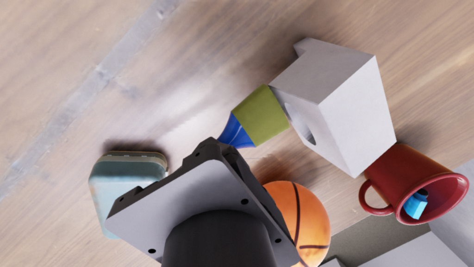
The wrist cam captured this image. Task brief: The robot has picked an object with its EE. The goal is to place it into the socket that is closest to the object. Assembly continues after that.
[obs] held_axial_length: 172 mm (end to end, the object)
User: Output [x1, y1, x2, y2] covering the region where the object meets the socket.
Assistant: [190, 20, 330, 160]
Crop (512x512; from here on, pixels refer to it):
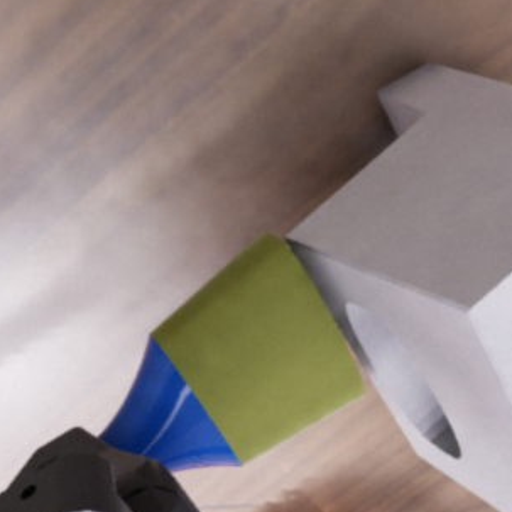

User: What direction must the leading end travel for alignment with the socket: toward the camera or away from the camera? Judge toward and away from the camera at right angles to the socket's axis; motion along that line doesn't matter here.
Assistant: toward

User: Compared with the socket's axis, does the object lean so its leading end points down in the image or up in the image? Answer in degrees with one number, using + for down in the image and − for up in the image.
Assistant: 5

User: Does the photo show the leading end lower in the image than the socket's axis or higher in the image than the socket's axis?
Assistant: higher

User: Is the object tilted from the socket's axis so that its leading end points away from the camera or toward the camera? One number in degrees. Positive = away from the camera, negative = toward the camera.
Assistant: 0
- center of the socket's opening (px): (404, 384)
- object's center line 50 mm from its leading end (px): (162, 430)
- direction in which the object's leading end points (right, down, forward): [0.81, -0.59, 0.01]
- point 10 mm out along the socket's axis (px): (375, 410)
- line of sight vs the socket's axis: 75 degrees
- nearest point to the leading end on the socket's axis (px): (391, 396)
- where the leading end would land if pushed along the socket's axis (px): (328, 306)
